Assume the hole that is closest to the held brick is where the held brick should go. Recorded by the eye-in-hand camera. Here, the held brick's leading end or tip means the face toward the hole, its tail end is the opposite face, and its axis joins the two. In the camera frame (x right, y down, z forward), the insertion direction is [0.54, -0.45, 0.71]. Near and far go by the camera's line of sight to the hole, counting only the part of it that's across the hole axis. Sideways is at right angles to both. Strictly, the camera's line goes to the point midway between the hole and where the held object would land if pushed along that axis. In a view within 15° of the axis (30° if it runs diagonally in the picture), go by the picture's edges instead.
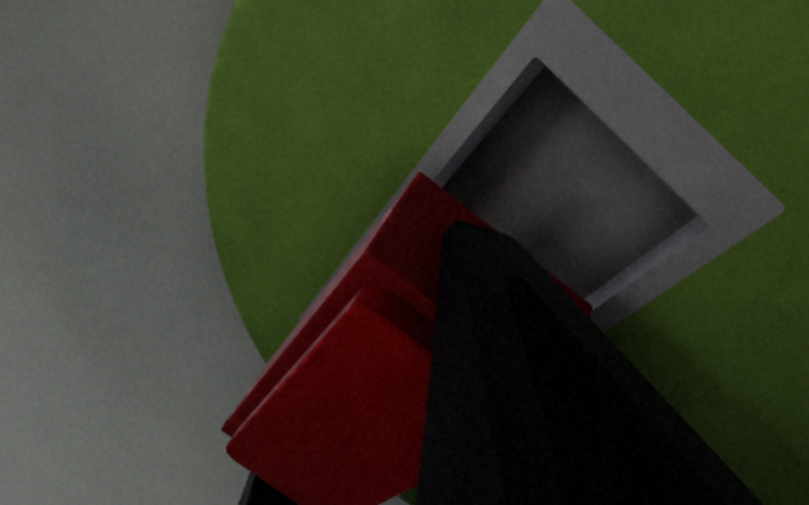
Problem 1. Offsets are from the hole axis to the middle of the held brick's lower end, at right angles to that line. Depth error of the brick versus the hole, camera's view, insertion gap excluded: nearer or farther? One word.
farther

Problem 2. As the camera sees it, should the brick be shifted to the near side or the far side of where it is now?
the near side
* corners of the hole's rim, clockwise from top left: [535, 55], [710, 226], [430, 425], [323, 313]
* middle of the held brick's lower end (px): [395, 340]

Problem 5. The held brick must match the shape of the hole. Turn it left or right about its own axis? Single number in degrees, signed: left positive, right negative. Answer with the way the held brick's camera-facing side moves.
1
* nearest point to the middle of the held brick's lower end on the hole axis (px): [452, 298]
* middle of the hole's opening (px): [471, 280]
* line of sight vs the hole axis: 34°
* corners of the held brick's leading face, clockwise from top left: [419, 169], [594, 306], [381, 443], [267, 362]
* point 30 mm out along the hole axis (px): [381, 367]

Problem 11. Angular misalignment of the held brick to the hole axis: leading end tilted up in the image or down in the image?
up

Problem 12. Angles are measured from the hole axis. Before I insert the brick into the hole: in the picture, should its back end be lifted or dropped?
Lifted
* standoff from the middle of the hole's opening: 7.6 mm
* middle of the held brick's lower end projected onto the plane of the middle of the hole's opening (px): [415, 321]
